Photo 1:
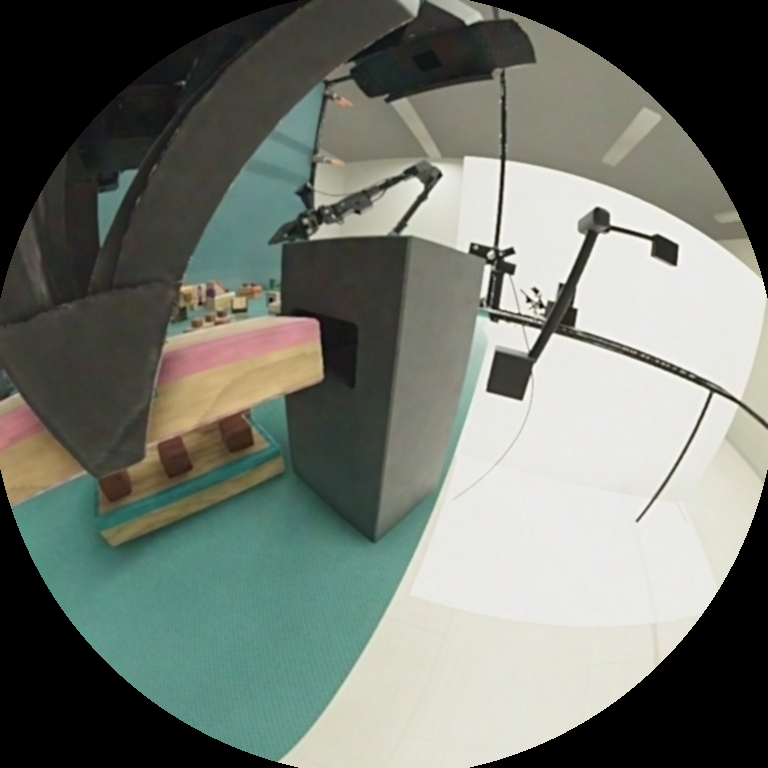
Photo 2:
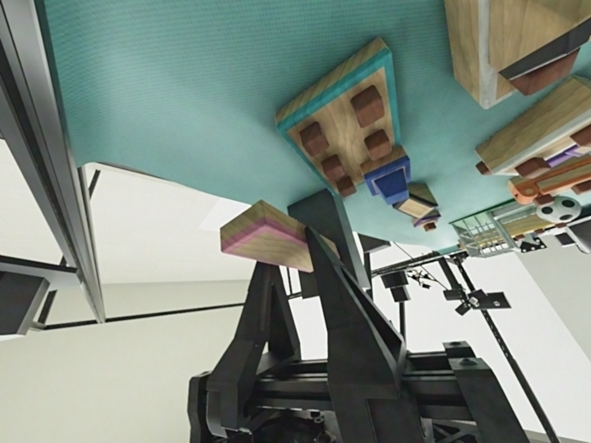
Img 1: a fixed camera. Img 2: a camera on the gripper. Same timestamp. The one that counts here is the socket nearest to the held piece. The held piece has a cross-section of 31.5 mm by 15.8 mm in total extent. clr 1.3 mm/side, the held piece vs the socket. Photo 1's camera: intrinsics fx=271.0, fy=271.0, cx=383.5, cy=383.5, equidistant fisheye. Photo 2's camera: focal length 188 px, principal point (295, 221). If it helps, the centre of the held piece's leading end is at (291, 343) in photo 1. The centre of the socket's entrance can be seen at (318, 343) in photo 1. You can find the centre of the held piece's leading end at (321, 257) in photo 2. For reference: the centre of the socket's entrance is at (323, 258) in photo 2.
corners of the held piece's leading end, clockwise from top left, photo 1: (265, 315), (320, 318), (326, 381), (271, 361)
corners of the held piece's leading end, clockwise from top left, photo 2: (304, 256), (334, 242), (340, 258), (309, 272)
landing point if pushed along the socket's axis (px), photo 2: (325, 258)
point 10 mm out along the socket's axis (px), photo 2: (318, 257)

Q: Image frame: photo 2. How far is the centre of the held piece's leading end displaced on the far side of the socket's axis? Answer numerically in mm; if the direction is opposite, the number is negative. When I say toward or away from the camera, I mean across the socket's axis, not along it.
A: -2.2

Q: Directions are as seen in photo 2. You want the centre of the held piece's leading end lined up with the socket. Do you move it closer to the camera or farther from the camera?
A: farther
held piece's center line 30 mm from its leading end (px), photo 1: (190, 371)

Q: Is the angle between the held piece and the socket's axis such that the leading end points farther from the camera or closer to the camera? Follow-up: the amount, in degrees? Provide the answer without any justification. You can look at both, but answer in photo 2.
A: closer, 1°

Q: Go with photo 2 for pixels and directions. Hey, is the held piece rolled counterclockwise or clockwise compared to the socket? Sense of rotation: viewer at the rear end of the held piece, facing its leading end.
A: counterclockwise

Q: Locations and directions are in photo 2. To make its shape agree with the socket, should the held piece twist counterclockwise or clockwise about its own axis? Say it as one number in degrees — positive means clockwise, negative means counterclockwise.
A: 7

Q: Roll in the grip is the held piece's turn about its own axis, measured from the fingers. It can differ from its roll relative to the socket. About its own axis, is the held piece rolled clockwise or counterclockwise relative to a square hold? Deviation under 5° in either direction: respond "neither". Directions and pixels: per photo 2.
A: counterclockwise

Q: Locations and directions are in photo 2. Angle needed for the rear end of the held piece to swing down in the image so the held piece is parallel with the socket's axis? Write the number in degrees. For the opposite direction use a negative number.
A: 1
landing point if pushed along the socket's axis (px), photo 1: (314, 339)

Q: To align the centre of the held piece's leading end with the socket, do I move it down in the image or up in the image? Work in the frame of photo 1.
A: down

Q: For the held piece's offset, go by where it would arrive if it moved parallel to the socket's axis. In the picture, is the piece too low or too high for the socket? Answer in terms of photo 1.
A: It's too high in the picture.

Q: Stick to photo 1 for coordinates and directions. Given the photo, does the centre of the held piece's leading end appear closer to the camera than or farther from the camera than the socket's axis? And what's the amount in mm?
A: farther, 1.6 mm
